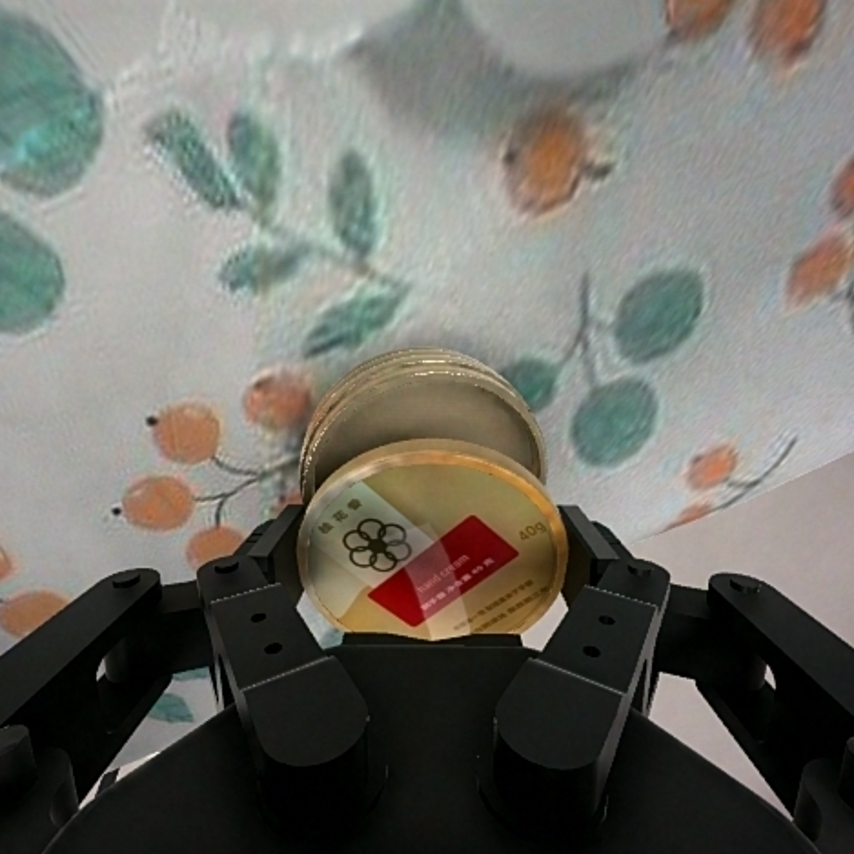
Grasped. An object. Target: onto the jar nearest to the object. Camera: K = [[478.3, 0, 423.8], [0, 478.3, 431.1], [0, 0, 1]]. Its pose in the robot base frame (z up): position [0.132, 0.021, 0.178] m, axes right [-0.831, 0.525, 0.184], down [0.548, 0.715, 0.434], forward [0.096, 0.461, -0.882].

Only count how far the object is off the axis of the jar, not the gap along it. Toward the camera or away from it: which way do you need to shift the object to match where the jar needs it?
Toward

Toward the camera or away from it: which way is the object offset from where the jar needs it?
Away

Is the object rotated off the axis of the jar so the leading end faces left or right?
Right

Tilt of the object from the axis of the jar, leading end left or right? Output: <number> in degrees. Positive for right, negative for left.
11

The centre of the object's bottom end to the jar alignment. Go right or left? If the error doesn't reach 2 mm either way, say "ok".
Right

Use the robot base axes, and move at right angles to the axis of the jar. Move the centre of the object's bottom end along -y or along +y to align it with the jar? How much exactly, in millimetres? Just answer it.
-y, 12 mm

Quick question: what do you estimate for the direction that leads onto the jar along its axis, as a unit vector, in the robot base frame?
[0.00, 0.00, -1.00]

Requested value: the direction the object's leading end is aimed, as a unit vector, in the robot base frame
[-0.18, 0.08, -0.98]

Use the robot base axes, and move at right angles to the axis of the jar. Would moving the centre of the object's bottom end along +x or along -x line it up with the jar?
-x
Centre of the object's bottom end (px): [432, 551]
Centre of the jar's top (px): [430, 489]
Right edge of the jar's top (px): [547, 450]
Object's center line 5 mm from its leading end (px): [432, 564]
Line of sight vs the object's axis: 42 deg
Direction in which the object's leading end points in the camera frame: [0.01, -0.47, 0.88]
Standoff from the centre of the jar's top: 8 mm
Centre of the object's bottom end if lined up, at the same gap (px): [436, 506]
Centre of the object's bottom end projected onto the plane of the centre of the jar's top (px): [426, 533]
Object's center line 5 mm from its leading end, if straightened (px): [435, 563]
